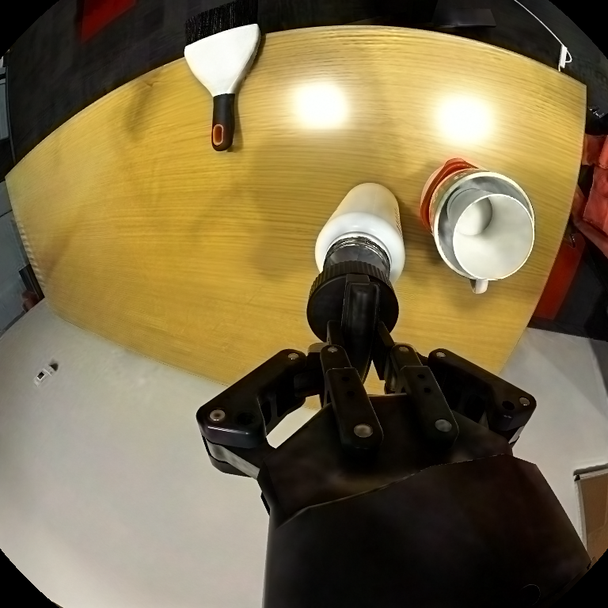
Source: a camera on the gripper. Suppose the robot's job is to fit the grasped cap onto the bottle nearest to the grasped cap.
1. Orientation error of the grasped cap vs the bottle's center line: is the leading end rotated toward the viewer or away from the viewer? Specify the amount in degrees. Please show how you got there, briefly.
Leading end at [351, 299]
50 mm back along its center line: [355, 340]
If it were straight, that would be at [340, 341]
The difference has a component of 4.0 px toward the viewer
At about 1.14 px/mm, that's 4.0 / 1.14 = 3.5 mm
Its tail end leans asin(3.5 / 50) = 4° that way, so its leading end points away from the viewer
Answer: 4° away
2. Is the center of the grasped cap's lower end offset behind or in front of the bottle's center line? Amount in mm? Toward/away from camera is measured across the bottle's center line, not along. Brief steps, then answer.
Leading end at [351, 299], bottle at [355, 275]
Gap along the axis ≈ 28.7 mm
Pushed straight on, it lands at [356, 281]
Its miss has a component of 6.4 px away from the viewer
Scale that way ≈ 0.99 px/mm
Offset = 6.4 / 0.99 = 6.5 mm
Answer: 6.5 mm behind
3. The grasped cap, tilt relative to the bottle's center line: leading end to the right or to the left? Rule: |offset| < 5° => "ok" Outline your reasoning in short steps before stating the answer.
Leading end at [351, 299]
50 mm back along its center line: [355, 340]
If it were straight, that would be at [340, 341]
The difference has a component of 13.8 px to the right
At about 1.55 px/mm, that's 13.8 / 1.55 = 8.9 mm
Its tail end leans asin(8.9 / 50) = 10° that way, so its leading end points to the left
Answer: Left
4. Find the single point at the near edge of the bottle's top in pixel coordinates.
[362, 244]
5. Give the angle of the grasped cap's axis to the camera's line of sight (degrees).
32
